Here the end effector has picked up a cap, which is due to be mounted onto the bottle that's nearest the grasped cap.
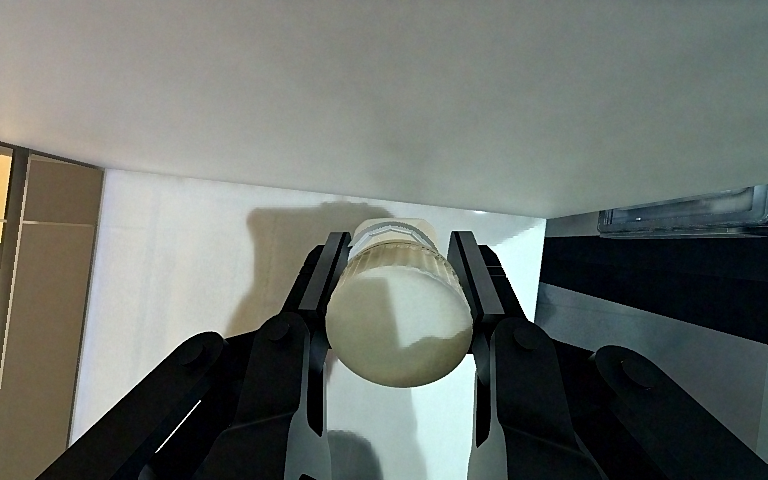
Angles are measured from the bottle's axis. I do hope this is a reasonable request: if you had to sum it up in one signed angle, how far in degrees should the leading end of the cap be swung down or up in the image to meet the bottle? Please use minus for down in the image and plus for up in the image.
-18°

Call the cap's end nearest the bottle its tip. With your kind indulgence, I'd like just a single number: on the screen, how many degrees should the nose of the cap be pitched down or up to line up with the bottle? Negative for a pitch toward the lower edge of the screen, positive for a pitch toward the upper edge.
-18°

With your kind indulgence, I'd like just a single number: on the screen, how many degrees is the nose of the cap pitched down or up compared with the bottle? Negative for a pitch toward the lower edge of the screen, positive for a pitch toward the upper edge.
+18°

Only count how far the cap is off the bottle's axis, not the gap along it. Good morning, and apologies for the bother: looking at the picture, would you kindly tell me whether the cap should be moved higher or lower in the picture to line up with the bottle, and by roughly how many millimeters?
Higher, by 7 mm

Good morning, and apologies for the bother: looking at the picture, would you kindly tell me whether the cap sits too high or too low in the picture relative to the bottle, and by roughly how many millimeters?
Too low, by 7 mm

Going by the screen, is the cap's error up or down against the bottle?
The error is down on the screen.

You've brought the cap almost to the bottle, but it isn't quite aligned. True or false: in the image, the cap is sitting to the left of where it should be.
False
